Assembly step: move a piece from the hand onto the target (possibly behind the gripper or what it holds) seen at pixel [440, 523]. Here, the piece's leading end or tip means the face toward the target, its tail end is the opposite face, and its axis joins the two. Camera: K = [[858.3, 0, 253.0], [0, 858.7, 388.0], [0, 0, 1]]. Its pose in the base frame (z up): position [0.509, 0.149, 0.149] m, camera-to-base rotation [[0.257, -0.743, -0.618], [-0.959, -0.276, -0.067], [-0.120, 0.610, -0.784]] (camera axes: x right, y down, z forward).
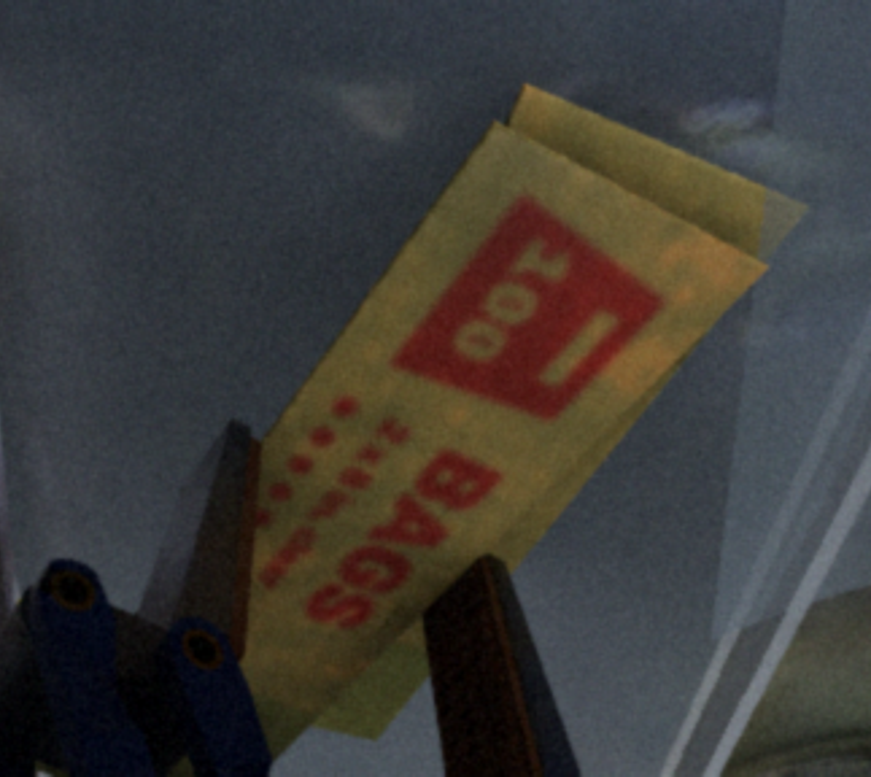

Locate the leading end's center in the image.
[316, 565]
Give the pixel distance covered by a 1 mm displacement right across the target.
4.4
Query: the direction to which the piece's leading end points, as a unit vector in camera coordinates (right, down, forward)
[0.05, -0.52, 0.85]
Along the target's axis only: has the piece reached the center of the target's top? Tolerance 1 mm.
no
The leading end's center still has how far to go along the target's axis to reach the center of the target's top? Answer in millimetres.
21 mm
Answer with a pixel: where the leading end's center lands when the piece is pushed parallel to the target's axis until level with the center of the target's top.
[321, 496]
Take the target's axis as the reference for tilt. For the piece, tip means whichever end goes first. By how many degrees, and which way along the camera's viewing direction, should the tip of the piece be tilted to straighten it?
6.4° toward the camera
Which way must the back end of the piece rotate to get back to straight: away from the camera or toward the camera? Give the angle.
Away from the camera, 6.4°
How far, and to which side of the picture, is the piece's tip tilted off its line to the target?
4.5° to the left
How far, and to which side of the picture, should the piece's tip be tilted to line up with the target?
4.5° to the right
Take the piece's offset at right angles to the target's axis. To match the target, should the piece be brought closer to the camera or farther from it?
Farther
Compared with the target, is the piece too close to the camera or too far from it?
Too close
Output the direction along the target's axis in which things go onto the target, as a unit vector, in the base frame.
[0.00, 0.00, -1.00]
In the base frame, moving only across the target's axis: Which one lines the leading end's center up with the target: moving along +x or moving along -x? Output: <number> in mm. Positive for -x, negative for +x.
-2
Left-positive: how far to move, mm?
-27 mm
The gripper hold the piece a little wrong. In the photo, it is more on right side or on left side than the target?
Left side
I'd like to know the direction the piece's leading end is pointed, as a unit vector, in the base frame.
[-0.13, 0.04, -0.99]
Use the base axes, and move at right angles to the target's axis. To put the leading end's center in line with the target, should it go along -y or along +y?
-y
